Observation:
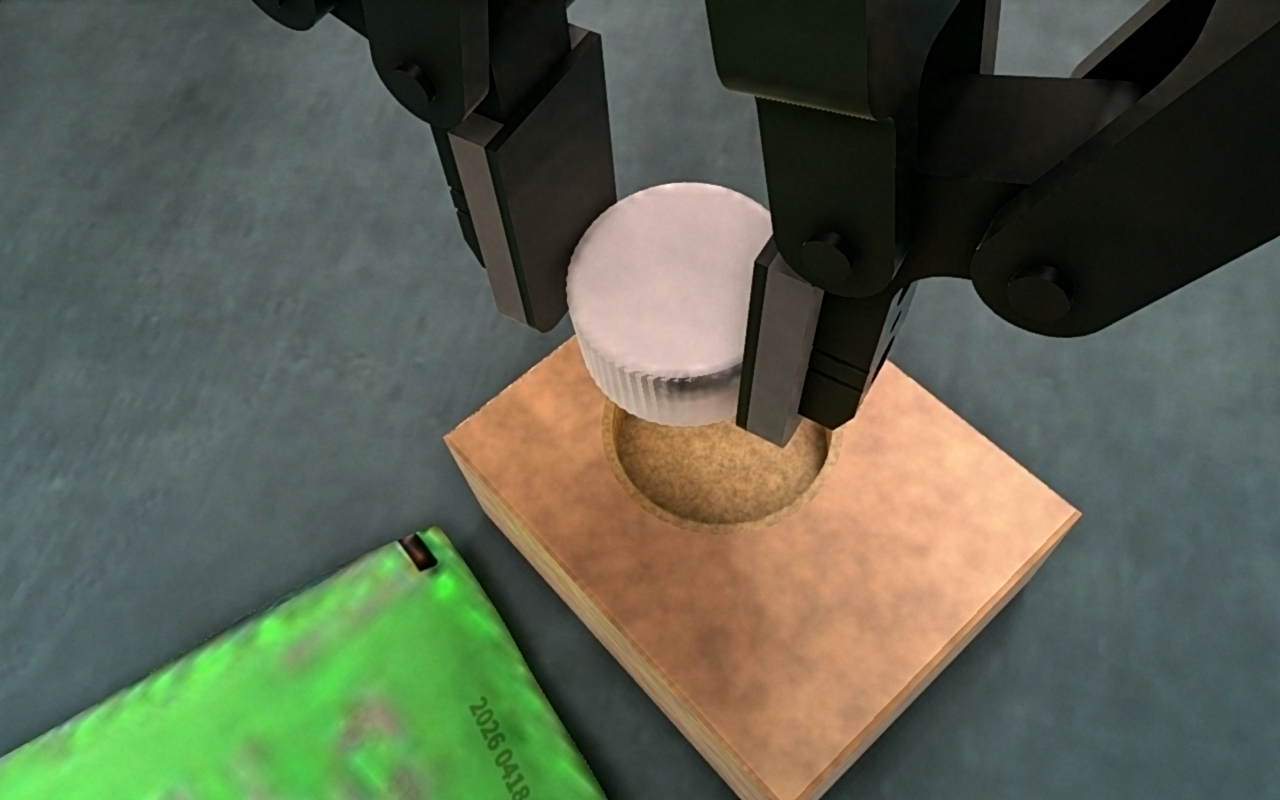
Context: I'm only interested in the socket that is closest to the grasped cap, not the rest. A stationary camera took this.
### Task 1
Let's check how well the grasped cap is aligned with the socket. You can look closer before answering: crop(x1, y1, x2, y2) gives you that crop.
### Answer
crop(520, 60, 1060, 600)
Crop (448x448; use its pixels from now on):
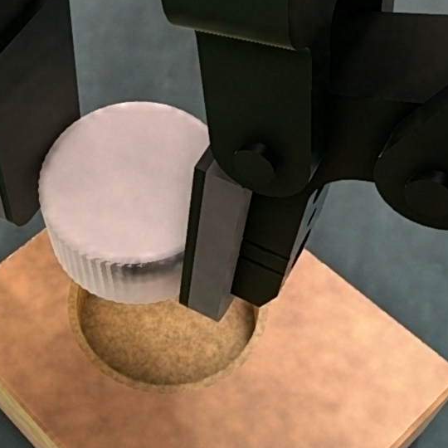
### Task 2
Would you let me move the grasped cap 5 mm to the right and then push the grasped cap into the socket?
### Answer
No. Tilt the grasped cap's top 3° away from the viewer, pivoting on its bottom. Then make that move, and guide it straight in.
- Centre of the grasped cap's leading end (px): (139, 226)
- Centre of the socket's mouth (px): (166, 300)
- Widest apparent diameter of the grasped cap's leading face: 178 px
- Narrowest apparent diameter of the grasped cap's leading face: 154 px
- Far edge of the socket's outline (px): (162, 223)
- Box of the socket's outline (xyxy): [77, 223, 259, 385]
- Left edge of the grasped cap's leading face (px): (51, 231)
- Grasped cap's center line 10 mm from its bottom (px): (136, 196)
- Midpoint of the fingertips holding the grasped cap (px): (127, 203)
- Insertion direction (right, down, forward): [0.08, 0.49, 0.87]
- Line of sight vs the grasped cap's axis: 30°
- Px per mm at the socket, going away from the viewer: 4.3
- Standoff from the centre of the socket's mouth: 27 mm
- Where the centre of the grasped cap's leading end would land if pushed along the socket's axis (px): (144, 296)
